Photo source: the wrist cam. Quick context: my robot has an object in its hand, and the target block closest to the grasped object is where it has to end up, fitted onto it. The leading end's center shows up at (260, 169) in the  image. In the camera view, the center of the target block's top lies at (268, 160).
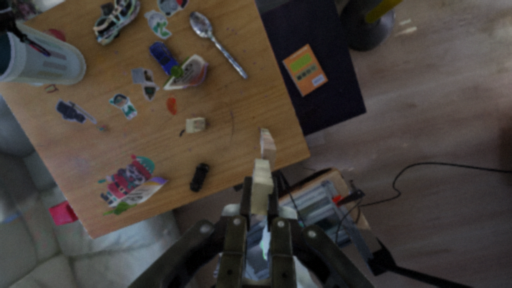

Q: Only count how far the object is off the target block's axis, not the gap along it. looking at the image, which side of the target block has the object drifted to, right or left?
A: left
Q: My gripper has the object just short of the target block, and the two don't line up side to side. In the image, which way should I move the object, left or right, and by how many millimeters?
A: Right, 10.5 mm
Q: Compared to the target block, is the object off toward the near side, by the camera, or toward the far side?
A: Toward the far side, 9.8 mm.
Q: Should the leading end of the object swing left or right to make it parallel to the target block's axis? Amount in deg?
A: 1 degree right
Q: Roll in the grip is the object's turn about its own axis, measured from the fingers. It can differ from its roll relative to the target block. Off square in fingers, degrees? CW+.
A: +7°
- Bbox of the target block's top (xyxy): [260, 148, 276, 171]
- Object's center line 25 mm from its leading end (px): (260, 177)
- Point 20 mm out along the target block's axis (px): (269, 165)
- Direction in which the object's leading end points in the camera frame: [0.02, -0.17, 0.99]
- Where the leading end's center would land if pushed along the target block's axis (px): (260, 168)
